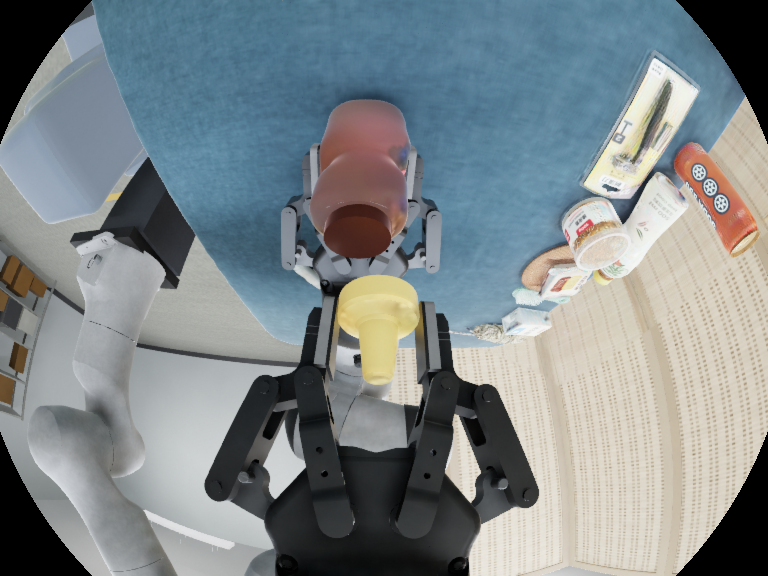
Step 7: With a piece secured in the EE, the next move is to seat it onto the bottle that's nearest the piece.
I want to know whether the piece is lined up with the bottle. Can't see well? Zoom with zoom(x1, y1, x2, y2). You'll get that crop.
zoom(270, 160, 550, 440)
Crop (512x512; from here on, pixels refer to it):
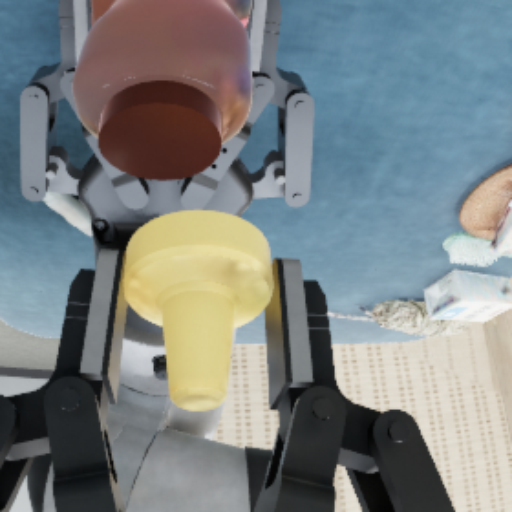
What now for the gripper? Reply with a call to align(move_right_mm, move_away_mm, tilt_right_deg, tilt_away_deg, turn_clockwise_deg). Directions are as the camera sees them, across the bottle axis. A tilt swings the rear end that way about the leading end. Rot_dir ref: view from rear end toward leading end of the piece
align(-12.2, -14.6, 1, 10, 0)
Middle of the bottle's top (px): (159, 145)
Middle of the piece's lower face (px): (198, 256)
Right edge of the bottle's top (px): (222, 147)
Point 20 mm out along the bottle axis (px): (156, 203)
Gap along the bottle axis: 28.6 mm
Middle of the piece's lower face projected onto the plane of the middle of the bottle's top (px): (198, 175)
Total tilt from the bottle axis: 10°
